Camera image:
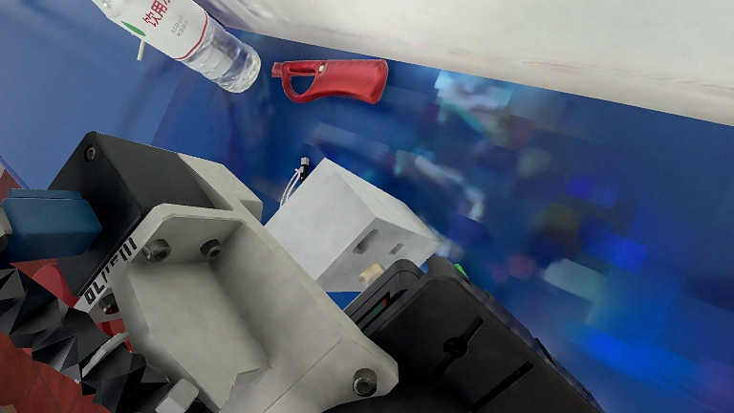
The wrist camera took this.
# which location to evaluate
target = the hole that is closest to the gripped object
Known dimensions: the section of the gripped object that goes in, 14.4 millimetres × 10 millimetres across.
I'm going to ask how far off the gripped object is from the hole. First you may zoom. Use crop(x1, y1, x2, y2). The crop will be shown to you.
crop(300, 190, 400, 290)
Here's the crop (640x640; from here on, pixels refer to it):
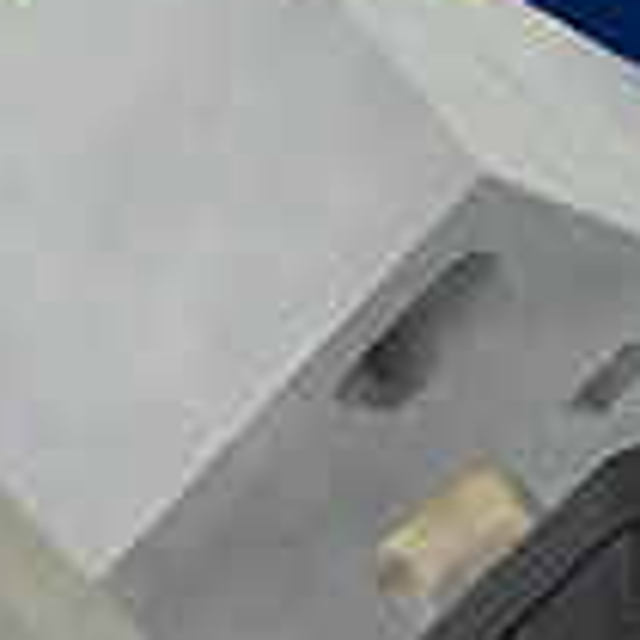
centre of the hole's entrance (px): (432, 332)
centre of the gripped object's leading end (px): (436, 509)
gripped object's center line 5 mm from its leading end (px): (469, 554)
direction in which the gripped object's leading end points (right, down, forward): [-0.57, -0.69, 0.45]
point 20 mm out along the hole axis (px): (571, 504)
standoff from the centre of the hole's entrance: 11 mm
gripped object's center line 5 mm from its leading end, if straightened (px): (470, 553)
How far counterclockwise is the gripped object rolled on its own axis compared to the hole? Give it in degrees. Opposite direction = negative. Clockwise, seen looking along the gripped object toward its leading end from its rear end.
-10
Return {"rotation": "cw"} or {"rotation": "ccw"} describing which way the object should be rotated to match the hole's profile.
{"rotation": "ccw"}
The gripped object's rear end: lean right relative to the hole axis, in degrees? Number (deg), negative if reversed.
-1
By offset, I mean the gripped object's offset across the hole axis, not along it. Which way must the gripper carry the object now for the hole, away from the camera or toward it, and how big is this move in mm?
Toward the camera, 4 mm.
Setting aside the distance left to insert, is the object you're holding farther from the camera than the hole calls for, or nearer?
Farther
